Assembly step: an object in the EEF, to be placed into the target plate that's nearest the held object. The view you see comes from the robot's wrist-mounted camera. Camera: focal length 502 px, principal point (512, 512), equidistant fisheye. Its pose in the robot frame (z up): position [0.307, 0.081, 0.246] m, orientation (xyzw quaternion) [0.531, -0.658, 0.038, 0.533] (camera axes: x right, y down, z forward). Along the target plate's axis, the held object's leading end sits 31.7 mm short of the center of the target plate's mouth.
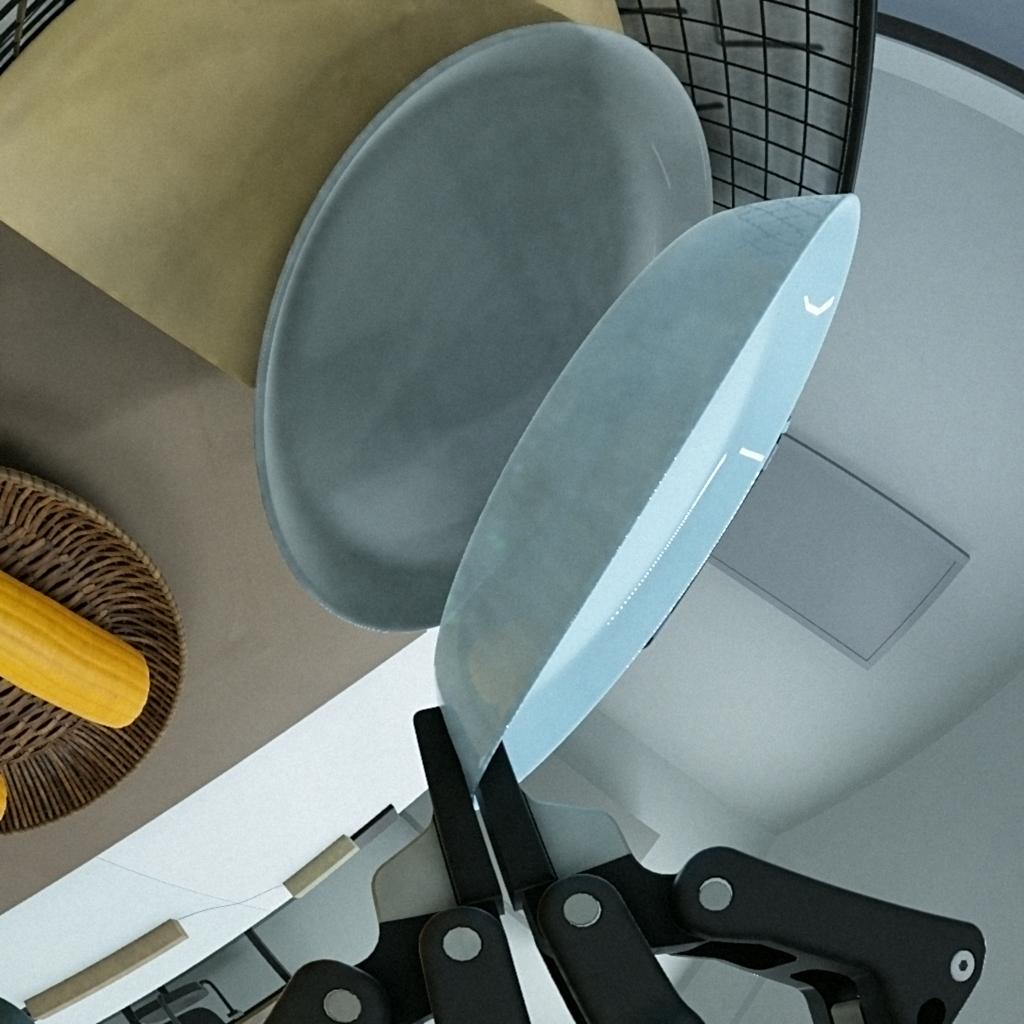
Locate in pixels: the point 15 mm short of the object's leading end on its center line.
(684, 515)
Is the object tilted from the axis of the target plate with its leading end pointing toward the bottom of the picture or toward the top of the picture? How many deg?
1 deg up
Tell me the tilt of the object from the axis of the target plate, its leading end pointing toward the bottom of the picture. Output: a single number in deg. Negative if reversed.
-1
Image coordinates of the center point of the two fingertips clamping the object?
(452, 726)
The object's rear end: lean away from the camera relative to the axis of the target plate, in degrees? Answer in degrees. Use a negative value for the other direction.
1
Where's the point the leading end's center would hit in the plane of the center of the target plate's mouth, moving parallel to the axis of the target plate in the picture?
(554, 436)
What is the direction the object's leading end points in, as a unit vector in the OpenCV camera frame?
[-0.74, -0.53, 0.40]
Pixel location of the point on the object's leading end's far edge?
(682, 497)
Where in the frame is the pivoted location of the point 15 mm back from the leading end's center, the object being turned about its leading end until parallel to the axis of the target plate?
(685, 515)
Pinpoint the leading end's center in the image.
(640, 487)
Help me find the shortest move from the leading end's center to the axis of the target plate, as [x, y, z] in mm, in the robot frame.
[23.0, -1.1, 0.0]
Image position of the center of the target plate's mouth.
(570, 368)
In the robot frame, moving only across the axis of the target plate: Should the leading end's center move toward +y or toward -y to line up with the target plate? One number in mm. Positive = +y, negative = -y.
-1.1
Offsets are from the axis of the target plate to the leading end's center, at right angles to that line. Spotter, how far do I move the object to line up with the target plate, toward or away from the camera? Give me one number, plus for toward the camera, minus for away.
+11.2 mm
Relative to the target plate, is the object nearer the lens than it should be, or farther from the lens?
Farther
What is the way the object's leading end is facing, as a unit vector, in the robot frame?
[0.03, 0.01, -1.00]
